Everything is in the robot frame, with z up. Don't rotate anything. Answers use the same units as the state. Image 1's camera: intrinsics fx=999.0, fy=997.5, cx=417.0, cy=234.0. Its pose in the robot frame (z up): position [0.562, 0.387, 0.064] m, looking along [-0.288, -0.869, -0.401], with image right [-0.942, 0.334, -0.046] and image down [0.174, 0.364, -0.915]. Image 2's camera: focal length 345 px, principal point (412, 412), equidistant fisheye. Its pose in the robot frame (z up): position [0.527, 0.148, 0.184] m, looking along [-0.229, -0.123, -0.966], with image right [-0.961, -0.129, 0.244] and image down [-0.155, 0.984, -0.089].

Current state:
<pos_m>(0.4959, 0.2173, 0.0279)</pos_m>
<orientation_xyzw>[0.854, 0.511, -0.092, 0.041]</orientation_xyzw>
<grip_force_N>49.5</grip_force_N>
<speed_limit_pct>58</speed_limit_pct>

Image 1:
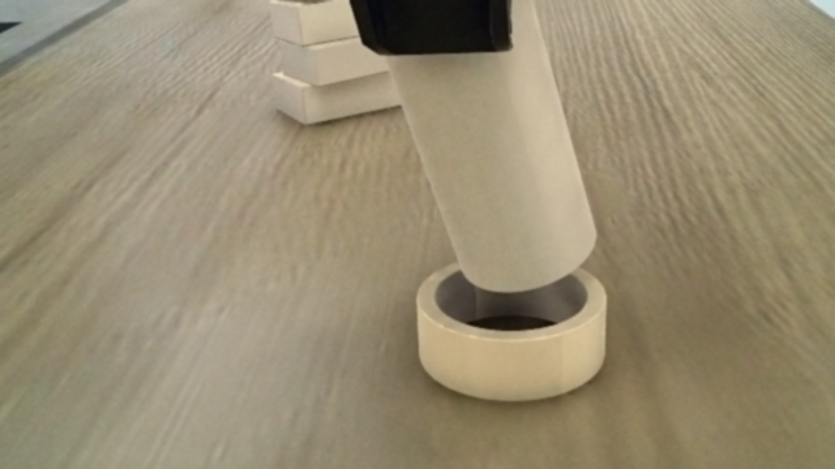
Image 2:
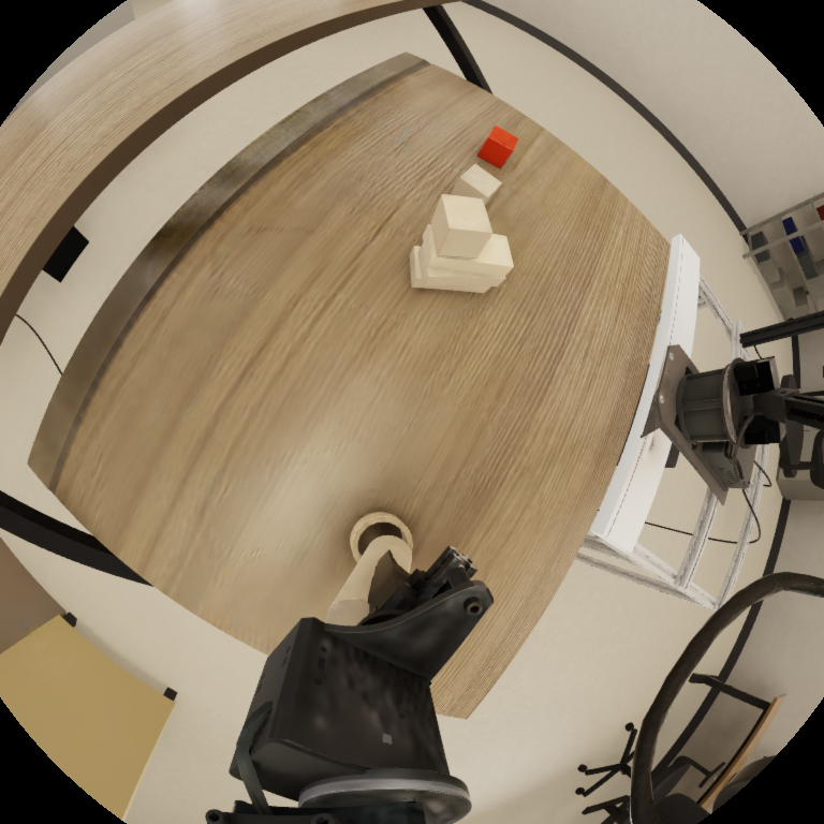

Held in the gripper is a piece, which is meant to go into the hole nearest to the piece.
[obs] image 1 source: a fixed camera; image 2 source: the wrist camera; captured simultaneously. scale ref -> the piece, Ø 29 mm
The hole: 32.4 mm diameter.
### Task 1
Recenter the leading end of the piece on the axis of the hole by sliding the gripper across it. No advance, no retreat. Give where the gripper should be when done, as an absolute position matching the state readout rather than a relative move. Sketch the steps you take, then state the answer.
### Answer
Now at (0.4959, 0.2173, 0.0279)
Move by (0.0024, -0.0036, 0.0000)
x: 0.4959 + 0.0024 = 0.4983
y: 0.2173 - 0.0036 = 0.2137
z: 0.0279 + 0.0000 = 0.0279
Answer: (0.4983, 0.2137, 0.0279)
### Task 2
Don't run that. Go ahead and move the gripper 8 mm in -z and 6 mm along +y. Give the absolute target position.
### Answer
(0.4959, 0.2233, 0.0199)
